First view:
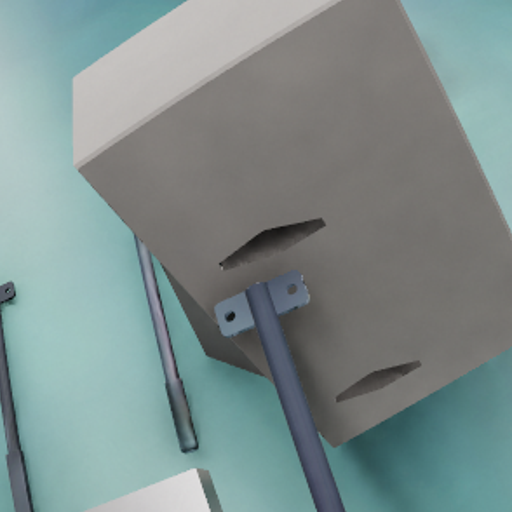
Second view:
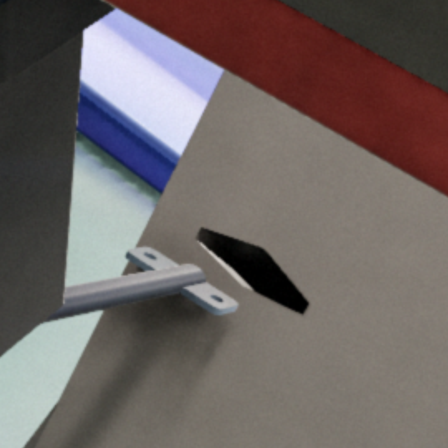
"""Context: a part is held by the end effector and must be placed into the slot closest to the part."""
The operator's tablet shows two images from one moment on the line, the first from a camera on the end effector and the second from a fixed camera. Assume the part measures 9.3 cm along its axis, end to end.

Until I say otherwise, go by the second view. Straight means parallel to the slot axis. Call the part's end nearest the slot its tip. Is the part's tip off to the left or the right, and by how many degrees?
The right, 14°
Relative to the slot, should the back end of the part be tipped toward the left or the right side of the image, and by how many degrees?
Toward the right side, 14 degrees
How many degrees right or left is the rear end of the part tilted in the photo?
14° left.
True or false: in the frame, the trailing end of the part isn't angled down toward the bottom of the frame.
False
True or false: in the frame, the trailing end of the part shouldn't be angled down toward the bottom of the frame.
True
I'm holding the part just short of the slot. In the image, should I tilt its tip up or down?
Down
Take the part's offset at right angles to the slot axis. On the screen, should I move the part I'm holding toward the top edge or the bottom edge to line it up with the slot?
top
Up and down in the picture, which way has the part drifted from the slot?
Down
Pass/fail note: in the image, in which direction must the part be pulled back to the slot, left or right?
Right
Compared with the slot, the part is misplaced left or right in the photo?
Left
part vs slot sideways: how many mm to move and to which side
8.9 mm, right
